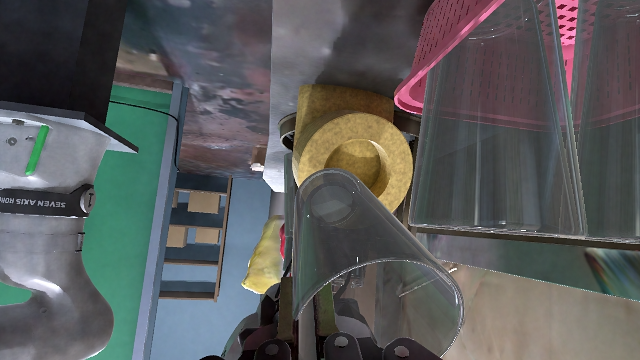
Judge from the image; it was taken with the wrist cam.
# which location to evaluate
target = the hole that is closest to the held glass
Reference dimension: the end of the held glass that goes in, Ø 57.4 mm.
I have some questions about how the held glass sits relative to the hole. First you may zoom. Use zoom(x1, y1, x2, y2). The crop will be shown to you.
zoom(190, 80, 470, 360)
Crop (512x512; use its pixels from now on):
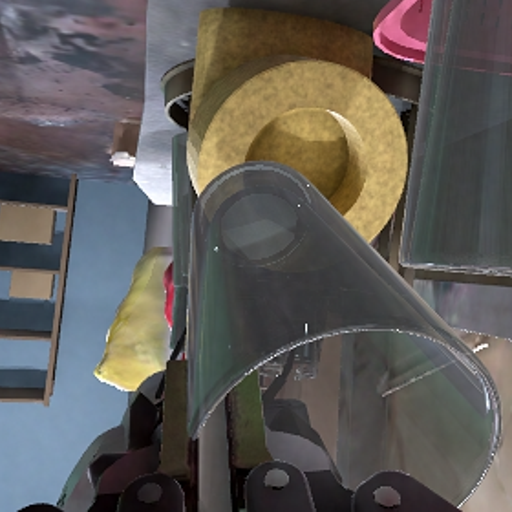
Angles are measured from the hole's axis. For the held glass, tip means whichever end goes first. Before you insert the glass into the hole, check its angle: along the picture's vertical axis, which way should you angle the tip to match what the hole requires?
Down
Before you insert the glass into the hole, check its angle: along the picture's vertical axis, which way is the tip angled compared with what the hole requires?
Up
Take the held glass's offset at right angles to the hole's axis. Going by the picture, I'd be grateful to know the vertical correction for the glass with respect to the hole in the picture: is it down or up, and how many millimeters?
Up, 13.7 mm
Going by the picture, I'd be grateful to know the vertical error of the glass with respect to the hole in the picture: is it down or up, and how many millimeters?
Down, 13.7 mm
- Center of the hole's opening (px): (306, 171)
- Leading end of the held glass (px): (256, 219)
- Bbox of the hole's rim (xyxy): [243, 107, 367, 232]
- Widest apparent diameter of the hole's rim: 130 px
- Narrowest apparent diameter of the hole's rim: 119 px
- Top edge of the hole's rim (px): (308, 107)
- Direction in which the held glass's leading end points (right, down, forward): [-0.14, -0.39, 0.91]
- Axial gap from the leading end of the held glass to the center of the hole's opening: 21.8 mm
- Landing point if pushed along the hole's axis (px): (245, 204)
